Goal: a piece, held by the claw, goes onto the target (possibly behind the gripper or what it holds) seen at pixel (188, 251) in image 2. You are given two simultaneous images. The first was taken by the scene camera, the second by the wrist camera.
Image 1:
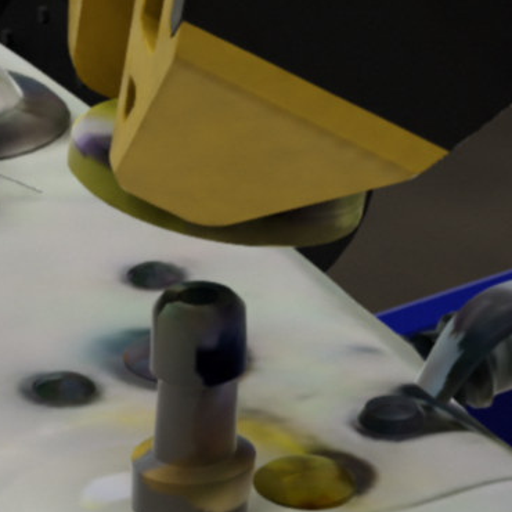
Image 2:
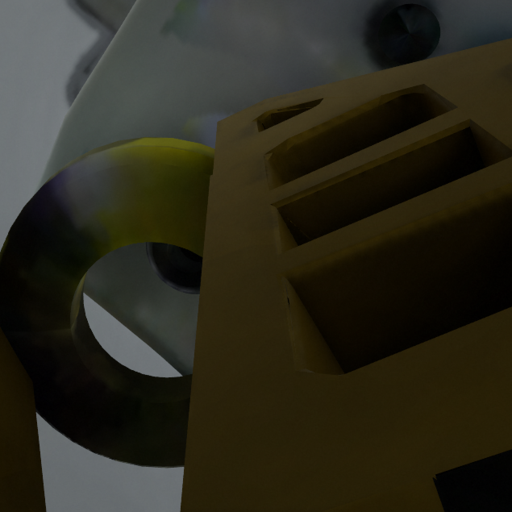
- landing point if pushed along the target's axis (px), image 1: [213, 300]
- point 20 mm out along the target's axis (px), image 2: [155, 294]
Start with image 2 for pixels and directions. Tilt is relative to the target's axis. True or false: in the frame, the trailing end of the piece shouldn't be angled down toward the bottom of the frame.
True
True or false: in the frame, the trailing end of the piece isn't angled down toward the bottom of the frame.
False
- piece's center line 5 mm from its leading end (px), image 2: [152, 322]
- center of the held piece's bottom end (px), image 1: [213, 188]
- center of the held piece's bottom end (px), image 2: [158, 302]
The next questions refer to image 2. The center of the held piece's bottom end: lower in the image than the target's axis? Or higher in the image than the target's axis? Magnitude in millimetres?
2.2 mm lower
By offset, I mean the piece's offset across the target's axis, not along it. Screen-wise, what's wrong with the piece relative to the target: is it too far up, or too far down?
It's too far down on the screen.
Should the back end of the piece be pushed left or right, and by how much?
Left, 5°
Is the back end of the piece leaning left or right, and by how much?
Right, 5°
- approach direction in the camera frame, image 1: [-0.02, 0.88, 0.47]
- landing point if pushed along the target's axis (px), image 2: [183, 268]
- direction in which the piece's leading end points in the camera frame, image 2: [0.14, -0.32, 0.94]
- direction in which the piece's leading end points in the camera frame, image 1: [-0.19, 0.88, 0.43]
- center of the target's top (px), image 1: [197, 295]
